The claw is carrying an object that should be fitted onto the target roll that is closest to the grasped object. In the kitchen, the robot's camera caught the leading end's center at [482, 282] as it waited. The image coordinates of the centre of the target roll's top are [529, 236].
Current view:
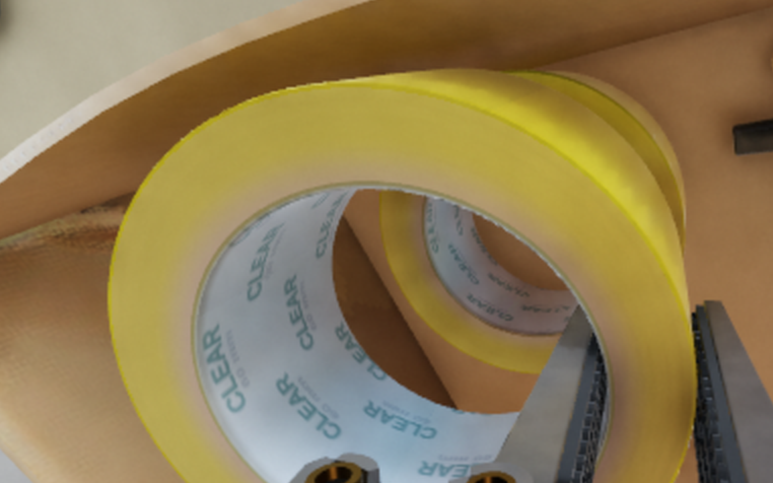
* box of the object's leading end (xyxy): [282, 68, 682, 447]
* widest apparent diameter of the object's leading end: 414 px
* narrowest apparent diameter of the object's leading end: 364 px
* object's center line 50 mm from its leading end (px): [422, 366]
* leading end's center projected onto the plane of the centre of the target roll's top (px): [530, 233]
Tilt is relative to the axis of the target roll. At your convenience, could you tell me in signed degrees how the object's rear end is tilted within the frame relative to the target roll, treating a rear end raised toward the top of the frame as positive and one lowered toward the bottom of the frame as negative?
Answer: -3°
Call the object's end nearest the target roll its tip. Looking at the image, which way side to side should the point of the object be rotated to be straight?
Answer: Right
